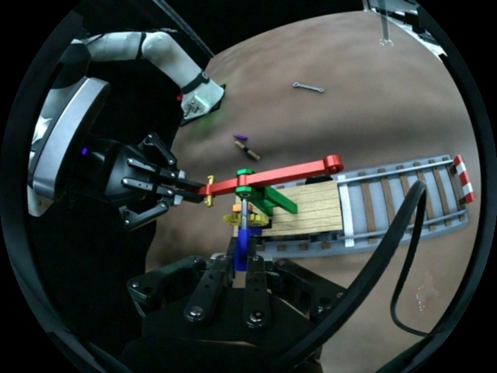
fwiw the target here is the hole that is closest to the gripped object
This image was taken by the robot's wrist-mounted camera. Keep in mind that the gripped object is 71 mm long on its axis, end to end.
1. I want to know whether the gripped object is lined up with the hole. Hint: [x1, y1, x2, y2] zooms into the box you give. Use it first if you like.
[220, 150, 320, 250]
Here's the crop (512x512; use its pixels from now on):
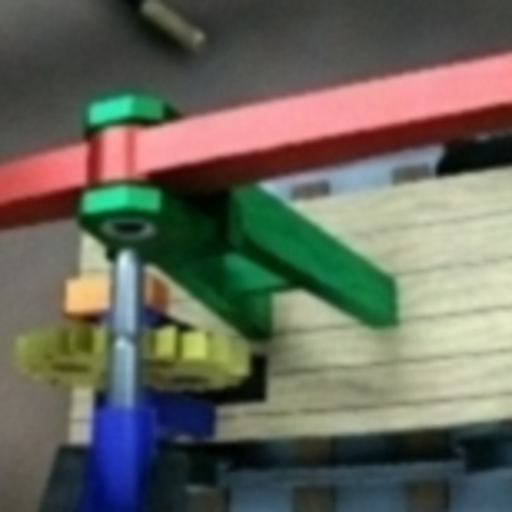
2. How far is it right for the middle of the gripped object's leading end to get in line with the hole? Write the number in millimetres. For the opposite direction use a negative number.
-0.2
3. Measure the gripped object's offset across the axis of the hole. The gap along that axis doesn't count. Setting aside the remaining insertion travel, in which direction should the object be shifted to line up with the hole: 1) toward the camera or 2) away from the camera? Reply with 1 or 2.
2
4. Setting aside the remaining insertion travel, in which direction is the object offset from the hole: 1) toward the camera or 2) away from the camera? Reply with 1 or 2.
1
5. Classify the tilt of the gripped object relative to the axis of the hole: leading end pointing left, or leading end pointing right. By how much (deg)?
1° left
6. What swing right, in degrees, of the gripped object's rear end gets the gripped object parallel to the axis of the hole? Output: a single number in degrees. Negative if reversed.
-1
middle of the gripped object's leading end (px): [128, 253]
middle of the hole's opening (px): [128, 228]
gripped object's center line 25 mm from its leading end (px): [125, 377]
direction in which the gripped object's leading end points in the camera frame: [0.02, -0.94, 0.35]
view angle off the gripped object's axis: 74°
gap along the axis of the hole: 8.3 mm
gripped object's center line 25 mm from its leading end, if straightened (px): [123, 377]
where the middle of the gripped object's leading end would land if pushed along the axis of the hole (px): [130, 214]
